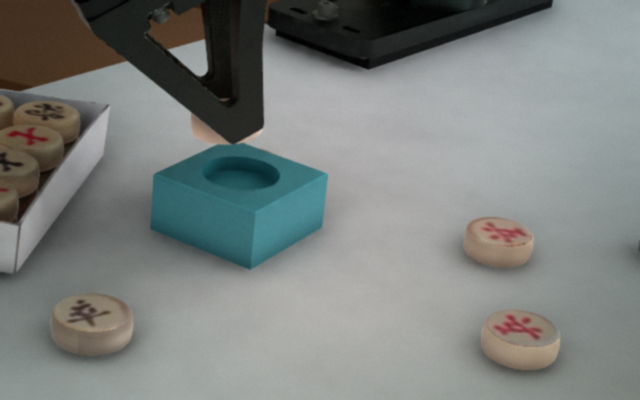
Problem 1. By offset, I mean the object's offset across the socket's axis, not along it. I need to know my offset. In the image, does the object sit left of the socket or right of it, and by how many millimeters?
Left of it, 6.2 mm
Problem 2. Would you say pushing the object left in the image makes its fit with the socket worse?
Yes
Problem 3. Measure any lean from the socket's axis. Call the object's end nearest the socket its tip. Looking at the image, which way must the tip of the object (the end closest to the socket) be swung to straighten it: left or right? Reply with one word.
left
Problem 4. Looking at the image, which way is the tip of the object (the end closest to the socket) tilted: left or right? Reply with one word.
right
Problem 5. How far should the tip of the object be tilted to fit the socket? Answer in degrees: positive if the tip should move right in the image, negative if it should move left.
-6°
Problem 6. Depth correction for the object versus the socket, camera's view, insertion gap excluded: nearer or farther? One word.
farther
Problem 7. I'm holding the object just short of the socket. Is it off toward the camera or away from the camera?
It's off toward the camera.
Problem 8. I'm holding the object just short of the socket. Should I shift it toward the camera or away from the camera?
I should shift it away from the camera.
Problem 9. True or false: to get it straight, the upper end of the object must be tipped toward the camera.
True
